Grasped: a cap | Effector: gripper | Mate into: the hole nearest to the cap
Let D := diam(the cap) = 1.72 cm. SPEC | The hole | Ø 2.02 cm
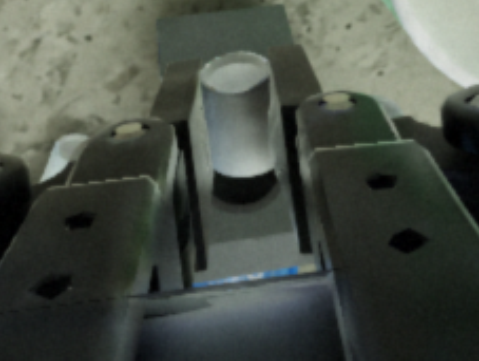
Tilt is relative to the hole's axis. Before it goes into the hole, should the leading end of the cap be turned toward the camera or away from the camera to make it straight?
away
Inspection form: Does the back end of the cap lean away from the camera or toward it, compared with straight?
The back end leans 25.3° away from the camera.
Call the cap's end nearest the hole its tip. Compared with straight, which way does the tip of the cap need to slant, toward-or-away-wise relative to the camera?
Away from the camera
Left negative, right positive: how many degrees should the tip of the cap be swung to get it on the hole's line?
-9.1°
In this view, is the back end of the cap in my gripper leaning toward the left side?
Yes
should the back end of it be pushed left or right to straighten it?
right
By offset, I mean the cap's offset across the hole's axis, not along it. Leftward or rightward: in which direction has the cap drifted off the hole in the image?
Rightward
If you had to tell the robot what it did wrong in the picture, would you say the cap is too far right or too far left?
I'd say it's too far right.
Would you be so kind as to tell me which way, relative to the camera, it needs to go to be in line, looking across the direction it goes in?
Away from the camera
